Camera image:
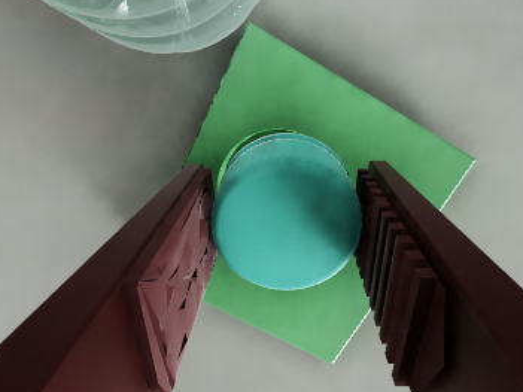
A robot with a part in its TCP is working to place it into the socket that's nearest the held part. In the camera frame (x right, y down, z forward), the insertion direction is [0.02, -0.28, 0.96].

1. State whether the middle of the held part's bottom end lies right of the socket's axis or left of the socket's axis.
right

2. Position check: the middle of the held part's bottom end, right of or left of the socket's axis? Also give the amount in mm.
right, 2 mm

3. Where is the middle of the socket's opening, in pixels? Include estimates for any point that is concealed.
(277, 192)

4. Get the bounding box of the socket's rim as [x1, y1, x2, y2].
[217, 128, 338, 249]

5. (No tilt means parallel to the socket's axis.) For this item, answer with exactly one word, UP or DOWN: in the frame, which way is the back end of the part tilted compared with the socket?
DOWN

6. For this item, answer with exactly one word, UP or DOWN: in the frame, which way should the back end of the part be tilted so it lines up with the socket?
UP

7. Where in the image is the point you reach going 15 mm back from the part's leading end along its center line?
(286, 228)

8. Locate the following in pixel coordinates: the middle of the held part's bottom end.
(285, 199)

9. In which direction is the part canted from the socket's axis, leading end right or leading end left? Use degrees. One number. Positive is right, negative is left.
0

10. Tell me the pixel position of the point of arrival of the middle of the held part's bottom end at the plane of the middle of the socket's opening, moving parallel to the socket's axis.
(285, 192)

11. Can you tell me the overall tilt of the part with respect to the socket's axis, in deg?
14 deg
